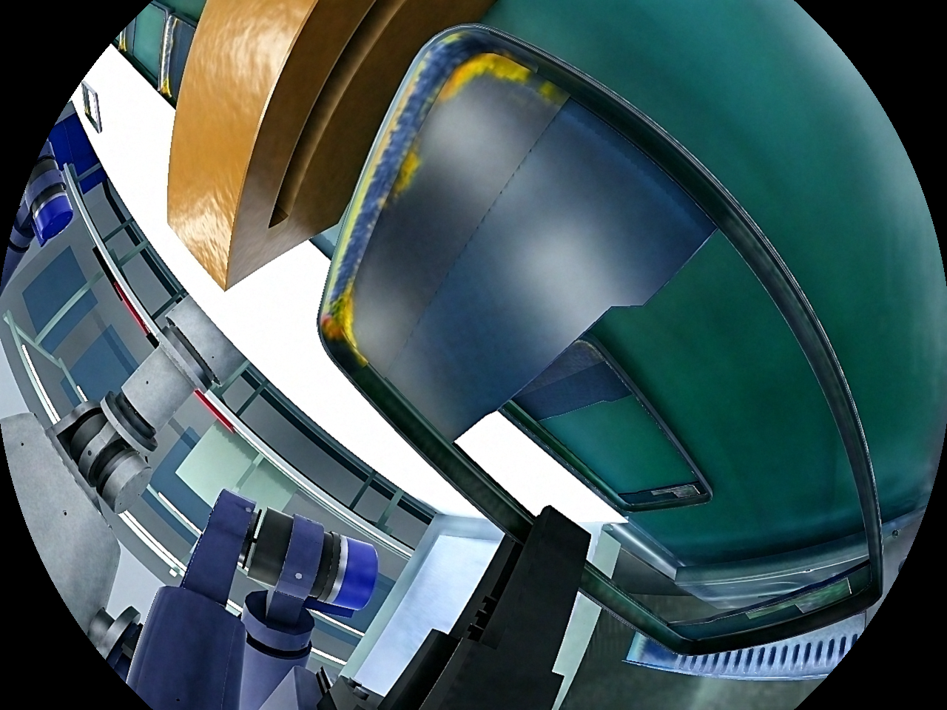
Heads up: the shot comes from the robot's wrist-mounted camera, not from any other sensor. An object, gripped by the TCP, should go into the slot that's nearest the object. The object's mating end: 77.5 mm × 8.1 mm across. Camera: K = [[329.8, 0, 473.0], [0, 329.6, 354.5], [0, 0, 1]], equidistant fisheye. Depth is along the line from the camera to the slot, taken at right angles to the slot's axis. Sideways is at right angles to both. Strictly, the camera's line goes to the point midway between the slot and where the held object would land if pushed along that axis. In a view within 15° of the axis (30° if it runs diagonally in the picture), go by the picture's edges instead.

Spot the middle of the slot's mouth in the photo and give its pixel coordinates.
[318, 119]
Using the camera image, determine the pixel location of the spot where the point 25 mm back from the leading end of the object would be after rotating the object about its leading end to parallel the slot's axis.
[454, 293]
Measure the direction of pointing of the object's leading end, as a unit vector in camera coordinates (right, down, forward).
[-0.71, -0.70, 0.07]
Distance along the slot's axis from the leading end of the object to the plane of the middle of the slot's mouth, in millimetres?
32.4 mm
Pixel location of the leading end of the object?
[360, 207]
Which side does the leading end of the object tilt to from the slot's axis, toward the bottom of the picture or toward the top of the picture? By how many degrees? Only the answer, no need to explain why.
0.8° down
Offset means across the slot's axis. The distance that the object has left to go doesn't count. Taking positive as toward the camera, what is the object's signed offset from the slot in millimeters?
+15.7 mm
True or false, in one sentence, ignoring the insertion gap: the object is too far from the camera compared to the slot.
False, it is not too far from the camera.
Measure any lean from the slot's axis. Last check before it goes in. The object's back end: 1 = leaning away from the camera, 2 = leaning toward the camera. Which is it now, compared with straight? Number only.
2
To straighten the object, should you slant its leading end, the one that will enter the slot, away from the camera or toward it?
toward
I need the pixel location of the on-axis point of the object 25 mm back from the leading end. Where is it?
[451, 292]
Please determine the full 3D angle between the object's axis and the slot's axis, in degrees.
17.0
